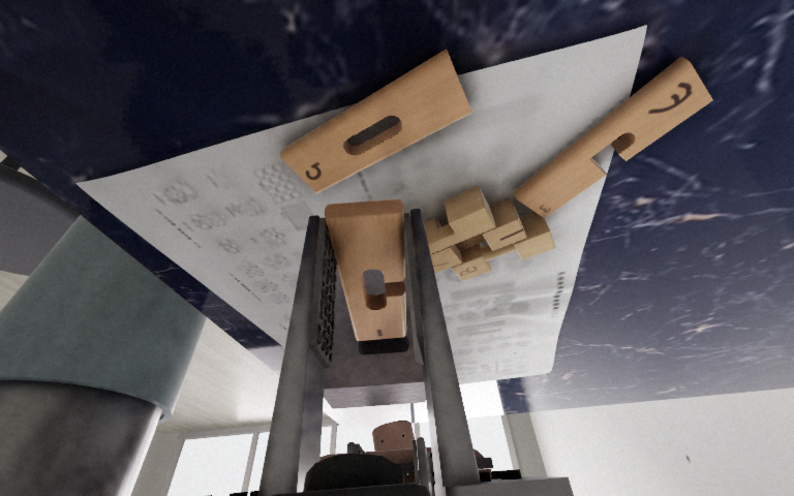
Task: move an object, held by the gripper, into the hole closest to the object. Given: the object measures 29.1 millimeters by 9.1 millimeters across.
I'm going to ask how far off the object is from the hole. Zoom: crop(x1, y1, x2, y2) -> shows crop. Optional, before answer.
crop(290, 170, 490, 370)
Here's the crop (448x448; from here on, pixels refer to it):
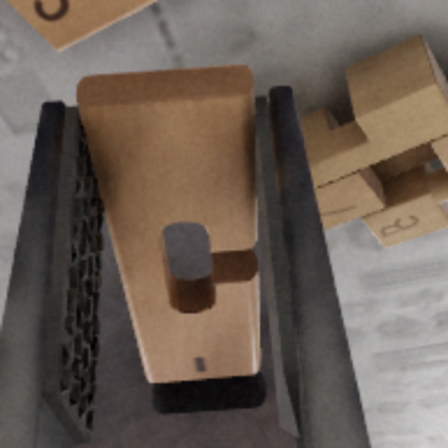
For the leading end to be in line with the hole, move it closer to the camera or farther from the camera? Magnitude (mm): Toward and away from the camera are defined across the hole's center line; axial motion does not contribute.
farther, 0.2 mm
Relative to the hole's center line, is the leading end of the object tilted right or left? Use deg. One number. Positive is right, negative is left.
-2
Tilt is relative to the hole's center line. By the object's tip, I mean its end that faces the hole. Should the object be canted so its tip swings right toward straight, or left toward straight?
Right
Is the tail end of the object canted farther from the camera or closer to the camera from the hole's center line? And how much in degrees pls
farther, 3°
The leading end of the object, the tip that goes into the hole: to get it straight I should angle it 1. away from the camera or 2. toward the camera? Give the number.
1
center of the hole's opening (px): x=209, y=391
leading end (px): x=202, y=363
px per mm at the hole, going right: 3.7
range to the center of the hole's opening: 20.8 cm
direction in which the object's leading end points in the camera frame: [0.03, 0.70, 0.72]
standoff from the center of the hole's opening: 17.2 mm
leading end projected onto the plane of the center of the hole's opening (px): x=208, y=392
